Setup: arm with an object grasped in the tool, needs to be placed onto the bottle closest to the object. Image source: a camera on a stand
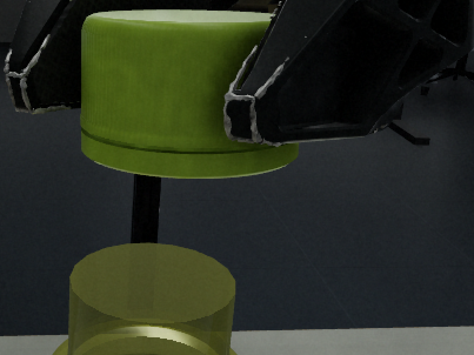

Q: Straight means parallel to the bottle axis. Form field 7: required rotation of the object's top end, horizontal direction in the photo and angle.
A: Right, 3°
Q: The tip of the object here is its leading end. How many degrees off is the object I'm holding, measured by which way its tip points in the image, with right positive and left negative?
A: 3°
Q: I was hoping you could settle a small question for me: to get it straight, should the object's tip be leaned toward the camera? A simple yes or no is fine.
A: No
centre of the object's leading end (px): [189, 150]
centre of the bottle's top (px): [153, 278]
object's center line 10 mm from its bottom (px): [190, 77]
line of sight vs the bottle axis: 62°
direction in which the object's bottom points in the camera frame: [-0.01, 0.97, 0.24]
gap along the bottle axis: 20 mm
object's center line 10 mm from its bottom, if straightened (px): [194, 79]
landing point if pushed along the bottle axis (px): [179, 282]
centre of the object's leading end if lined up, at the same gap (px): [161, 147]
